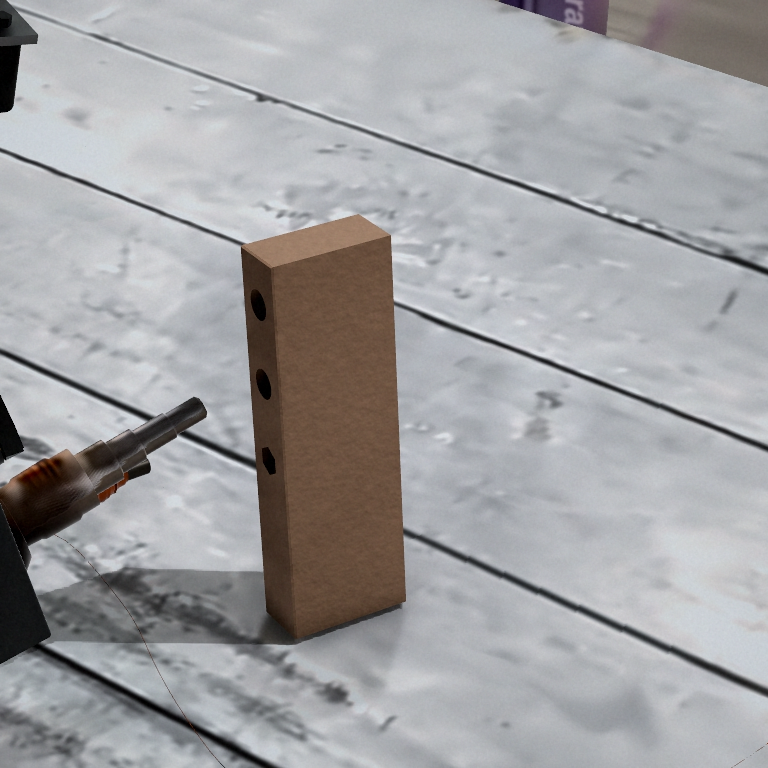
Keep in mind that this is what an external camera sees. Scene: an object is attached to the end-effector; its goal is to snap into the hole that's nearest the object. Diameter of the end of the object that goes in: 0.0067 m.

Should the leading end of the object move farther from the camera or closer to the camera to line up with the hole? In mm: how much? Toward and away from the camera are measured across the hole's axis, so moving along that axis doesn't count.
5 mm closer
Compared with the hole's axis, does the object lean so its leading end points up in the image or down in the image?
up
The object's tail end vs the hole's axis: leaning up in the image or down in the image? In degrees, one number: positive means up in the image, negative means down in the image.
-14
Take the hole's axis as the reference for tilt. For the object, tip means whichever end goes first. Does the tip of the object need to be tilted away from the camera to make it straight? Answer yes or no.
yes
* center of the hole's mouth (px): (263, 384)
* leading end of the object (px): (202, 405)
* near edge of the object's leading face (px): (204, 405)
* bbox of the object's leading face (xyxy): [195, 395, 208, 416]
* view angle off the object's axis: 80 degrees
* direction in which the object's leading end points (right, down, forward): [0.83, -0.50, 0.23]
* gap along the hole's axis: 14 mm
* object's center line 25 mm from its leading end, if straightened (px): (105, 434)
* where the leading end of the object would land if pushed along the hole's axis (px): (256, 389)
